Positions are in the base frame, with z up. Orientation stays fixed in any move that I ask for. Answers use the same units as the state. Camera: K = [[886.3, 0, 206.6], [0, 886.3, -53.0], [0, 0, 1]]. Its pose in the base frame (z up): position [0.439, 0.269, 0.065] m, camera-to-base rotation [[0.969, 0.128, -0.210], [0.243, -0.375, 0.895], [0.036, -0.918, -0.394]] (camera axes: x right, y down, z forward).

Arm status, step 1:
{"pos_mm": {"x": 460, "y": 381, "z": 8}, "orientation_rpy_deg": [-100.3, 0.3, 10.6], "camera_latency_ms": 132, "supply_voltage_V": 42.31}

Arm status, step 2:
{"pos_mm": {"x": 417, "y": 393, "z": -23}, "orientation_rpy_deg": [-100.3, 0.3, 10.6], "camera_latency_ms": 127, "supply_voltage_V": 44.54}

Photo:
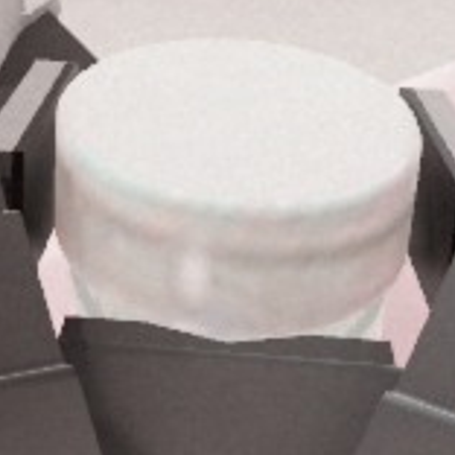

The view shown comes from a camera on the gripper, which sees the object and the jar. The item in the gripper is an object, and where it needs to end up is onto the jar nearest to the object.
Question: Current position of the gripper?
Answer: {"x": 417, "y": 393, "z": -23}
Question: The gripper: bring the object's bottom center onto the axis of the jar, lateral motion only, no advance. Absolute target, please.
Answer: {"x": 417, "y": 392, "z": -23}
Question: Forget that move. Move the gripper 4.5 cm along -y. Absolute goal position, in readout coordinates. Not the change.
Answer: {"x": 417, "y": 348, "z": -23}
